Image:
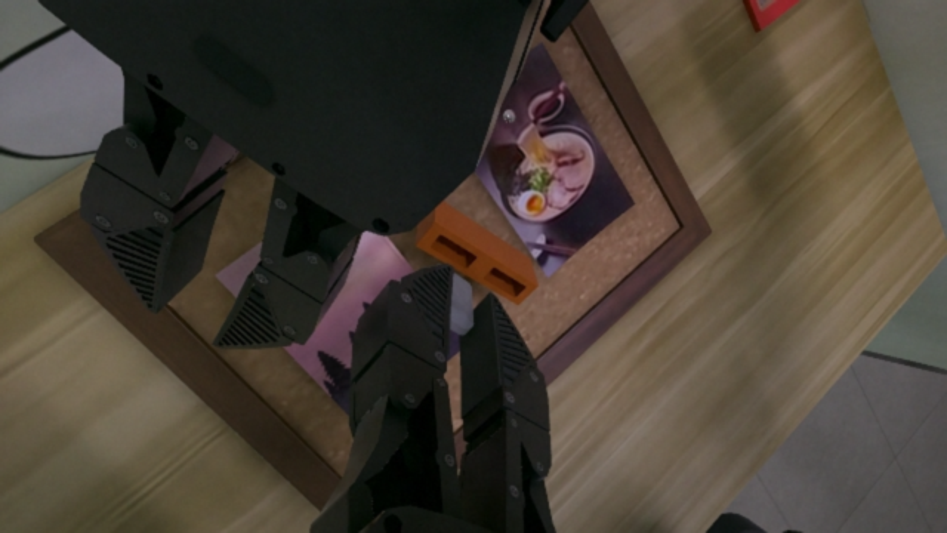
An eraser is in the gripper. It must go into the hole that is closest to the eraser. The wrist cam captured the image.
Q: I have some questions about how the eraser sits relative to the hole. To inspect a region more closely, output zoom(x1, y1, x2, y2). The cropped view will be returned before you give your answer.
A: zoom(360, 210, 520, 370)
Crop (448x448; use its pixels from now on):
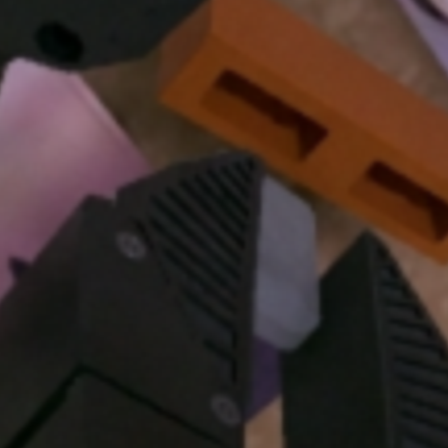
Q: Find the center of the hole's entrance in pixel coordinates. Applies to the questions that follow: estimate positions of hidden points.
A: (264, 117)
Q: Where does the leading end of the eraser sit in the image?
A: (254, 190)
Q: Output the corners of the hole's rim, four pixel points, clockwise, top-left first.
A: (226, 66), (331, 130), (299, 165), (195, 103)
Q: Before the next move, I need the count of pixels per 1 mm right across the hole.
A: 4.8
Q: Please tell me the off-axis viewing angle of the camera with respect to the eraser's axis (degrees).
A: 31
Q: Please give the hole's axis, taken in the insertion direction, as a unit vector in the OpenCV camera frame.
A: [-0.06, -0.58, 0.81]
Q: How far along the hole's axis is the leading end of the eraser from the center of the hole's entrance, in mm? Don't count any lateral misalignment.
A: 9 mm
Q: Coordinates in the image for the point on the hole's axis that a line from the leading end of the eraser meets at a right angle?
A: (265, 142)
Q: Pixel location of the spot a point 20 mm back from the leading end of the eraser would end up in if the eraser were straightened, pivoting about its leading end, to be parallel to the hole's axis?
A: (256, 252)
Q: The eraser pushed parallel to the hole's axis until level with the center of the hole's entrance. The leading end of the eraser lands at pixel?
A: (253, 164)
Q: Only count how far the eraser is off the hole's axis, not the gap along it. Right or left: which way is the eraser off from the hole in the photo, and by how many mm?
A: Left, 3 mm
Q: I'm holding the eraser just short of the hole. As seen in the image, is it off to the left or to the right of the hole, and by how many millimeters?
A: To the left, 3 mm
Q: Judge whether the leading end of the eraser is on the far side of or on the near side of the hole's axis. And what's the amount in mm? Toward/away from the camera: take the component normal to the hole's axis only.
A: 12 mm to the far side
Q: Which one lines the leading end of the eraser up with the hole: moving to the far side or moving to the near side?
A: Near side
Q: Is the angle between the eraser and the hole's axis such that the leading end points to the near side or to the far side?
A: Far side
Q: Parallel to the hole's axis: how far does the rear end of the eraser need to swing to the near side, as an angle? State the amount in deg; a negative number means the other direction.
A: -7
